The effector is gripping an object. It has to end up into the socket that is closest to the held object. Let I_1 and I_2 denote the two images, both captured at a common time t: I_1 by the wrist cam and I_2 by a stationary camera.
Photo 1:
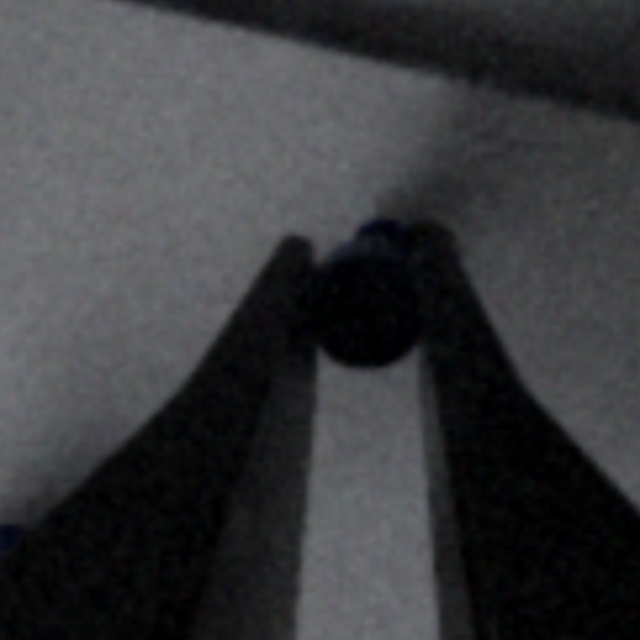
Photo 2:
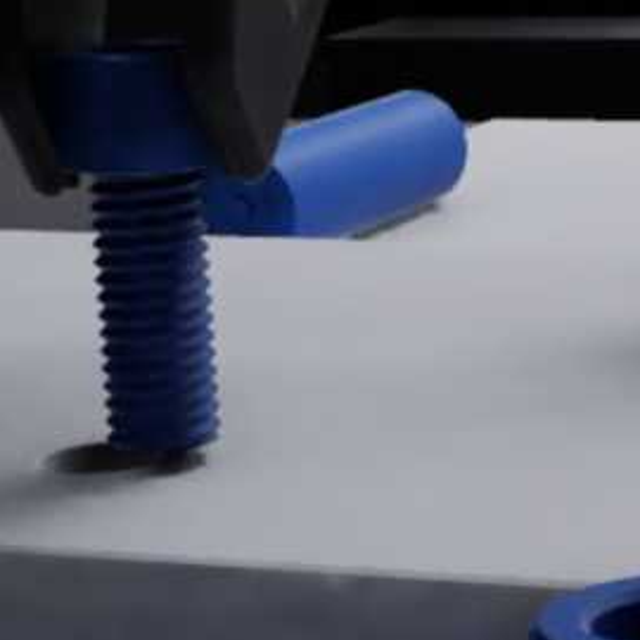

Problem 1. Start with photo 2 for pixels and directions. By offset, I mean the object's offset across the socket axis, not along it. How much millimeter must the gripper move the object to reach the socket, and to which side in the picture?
4.5 mm to the left
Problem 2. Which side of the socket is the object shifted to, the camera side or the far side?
The camera side, 2.9 mm.
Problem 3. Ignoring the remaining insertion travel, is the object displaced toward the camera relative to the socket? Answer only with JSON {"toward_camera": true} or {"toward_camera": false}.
{"toward_camera": true}
